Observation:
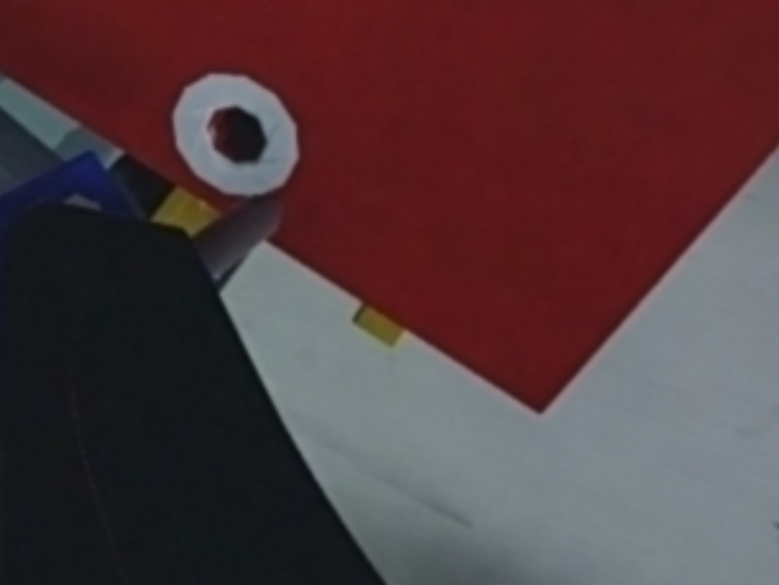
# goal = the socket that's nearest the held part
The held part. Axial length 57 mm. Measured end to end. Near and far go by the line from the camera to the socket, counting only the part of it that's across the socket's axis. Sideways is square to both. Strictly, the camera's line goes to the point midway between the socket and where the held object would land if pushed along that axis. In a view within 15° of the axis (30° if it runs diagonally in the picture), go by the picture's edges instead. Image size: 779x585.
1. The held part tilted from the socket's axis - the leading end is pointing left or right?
right
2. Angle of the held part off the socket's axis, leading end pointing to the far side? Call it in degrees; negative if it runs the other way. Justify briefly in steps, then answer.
If it were straight, the held part would be seen about 36° from end-on
It's seen about 35° from end-on
Its tail end leans 36 - 35 = 1° to the near side, so its leading end points to the far side
=> 1
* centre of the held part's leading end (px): (277, 202)
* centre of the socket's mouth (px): (234, 136)
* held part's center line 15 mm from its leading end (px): (223, 242)
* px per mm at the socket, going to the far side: 5.4
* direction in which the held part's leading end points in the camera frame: [0.54, -0.30, 0.79]
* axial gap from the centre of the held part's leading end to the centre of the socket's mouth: 12.9 mm
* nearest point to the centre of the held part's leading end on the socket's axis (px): (198, 175)
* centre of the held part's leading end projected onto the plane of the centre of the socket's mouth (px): (308, 161)
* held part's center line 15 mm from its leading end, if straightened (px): (235, 257)
